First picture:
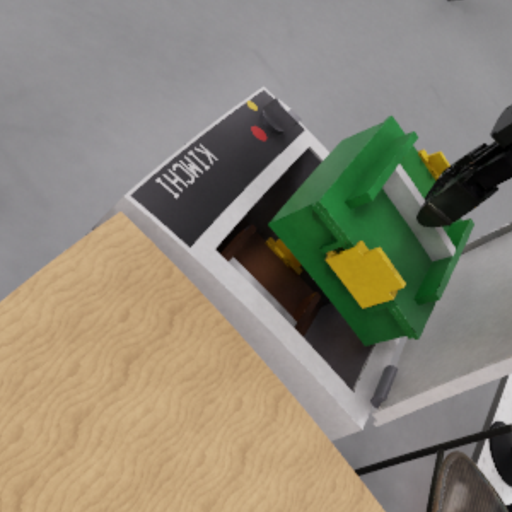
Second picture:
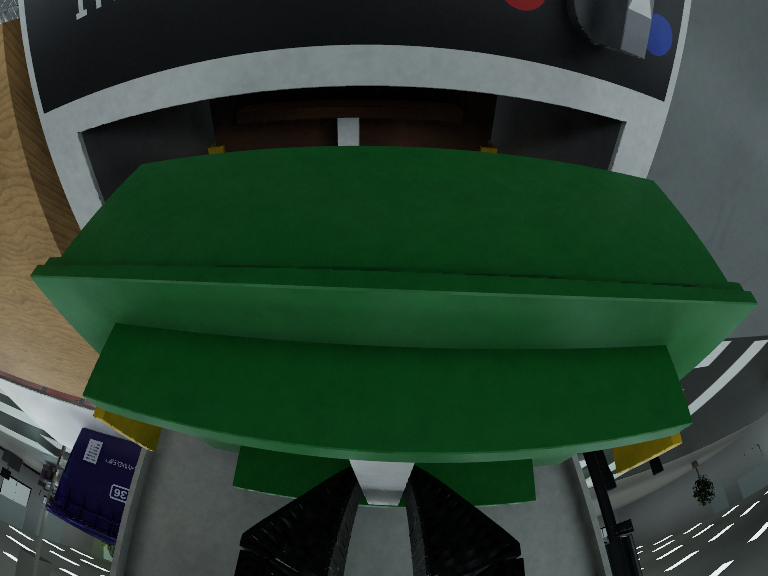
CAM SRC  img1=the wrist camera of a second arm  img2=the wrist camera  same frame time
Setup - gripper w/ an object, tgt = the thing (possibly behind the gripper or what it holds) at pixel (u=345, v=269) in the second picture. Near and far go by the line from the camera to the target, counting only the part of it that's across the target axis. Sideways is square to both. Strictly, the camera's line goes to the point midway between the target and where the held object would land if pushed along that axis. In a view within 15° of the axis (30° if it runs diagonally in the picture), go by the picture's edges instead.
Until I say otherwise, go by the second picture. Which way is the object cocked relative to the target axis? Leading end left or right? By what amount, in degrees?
Right, 5°

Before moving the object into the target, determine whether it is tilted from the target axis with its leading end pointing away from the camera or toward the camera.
Toward

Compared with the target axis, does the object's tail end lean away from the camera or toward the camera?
Away

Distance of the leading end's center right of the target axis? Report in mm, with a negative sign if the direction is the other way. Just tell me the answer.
22.3

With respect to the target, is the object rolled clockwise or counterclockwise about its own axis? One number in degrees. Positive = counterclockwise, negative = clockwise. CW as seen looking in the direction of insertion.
1
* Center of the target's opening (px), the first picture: (330, 254)
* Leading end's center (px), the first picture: (353, 235)
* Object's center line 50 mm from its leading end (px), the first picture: (396, 219)
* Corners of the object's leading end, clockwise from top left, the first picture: (341, 140), (418, 246), (364, 346), (267, 224)
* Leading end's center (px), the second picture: (392, 298)
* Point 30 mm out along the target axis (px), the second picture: (342, 313)
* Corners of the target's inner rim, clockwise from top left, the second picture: (76, 132), (626, 121), (527, 361), (184, 364)
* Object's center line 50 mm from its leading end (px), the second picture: (387, 402)
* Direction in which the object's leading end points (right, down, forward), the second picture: [0.05, -0.75, 0.66]
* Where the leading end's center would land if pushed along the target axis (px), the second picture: (389, 268)
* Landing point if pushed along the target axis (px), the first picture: (337, 244)

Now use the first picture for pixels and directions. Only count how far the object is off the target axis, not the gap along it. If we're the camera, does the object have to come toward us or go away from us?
toward us

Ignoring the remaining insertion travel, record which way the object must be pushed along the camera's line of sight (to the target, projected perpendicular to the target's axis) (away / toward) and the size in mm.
Toward, 21.5 mm
